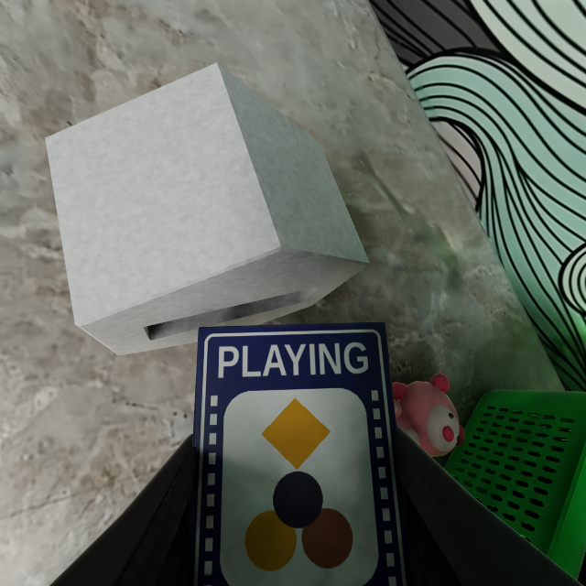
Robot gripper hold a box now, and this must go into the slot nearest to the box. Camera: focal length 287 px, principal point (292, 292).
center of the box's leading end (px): (292, 327)
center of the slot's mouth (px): (239, 312)
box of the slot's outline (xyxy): [142, 285, 323, 340]
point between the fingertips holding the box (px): (295, 446)
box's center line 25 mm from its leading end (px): (294, 402)
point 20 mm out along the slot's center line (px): (255, 365)
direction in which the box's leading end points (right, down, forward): [-0.03, -0.97, 0.25]
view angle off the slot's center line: 78 degrees
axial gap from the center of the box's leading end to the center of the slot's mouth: 12 mm
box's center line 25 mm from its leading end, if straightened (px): (315, 398)
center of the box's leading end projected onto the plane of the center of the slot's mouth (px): (281, 296)
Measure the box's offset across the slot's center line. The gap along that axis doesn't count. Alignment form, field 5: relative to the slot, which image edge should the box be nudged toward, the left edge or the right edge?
Left edge
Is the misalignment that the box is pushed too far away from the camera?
No
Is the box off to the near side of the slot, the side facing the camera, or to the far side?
near
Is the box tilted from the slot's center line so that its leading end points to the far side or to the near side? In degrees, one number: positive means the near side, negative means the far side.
0
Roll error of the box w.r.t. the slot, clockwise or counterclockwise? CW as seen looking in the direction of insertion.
counterclockwise
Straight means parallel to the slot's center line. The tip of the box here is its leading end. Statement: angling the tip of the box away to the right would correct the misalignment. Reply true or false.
false
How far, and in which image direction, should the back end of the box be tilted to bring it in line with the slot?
17° to the right
